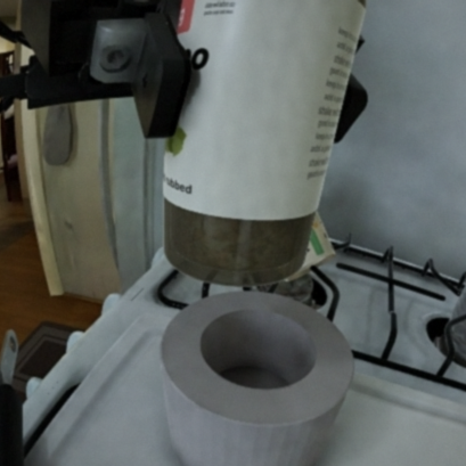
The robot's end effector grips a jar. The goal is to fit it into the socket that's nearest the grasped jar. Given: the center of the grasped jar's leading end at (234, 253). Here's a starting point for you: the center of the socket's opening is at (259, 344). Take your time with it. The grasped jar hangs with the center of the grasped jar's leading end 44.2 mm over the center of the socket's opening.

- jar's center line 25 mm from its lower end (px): (243, 177)
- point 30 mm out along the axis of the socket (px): (269, 282)
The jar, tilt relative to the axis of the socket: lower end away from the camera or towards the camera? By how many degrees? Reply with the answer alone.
0°
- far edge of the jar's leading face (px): (241, 227)
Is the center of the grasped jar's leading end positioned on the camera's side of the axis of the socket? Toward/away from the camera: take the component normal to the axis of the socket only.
yes
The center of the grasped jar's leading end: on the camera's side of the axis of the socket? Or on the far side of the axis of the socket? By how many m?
0.0080 m to the camera's side
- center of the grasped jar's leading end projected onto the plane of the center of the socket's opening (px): (225, 354)
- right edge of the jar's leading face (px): (302, 262)
